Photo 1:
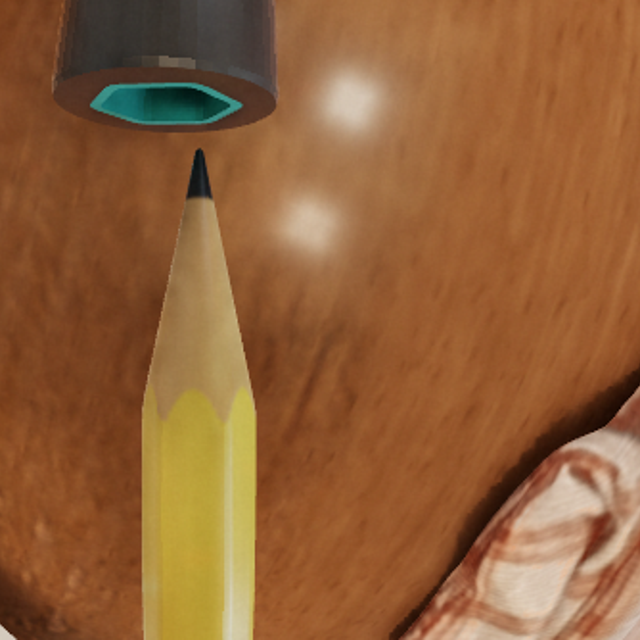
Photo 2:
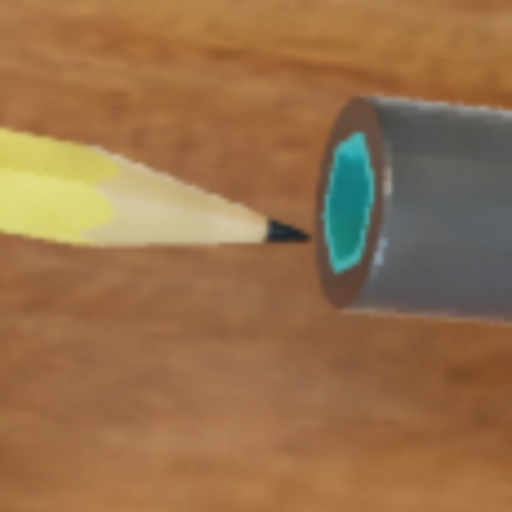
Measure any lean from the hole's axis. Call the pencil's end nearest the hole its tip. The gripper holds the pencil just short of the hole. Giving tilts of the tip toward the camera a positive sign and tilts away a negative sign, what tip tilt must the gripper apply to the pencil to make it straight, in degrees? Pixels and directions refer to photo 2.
+8.5°

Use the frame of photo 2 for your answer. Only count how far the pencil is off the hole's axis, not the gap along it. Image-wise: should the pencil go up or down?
Up

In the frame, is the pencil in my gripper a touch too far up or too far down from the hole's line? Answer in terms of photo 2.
down

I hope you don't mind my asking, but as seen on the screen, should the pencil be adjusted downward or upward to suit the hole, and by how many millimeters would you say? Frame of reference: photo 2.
Upward, 3 mm

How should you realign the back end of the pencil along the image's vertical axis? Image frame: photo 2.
Tilt it down

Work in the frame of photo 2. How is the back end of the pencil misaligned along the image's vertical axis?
Tilted up
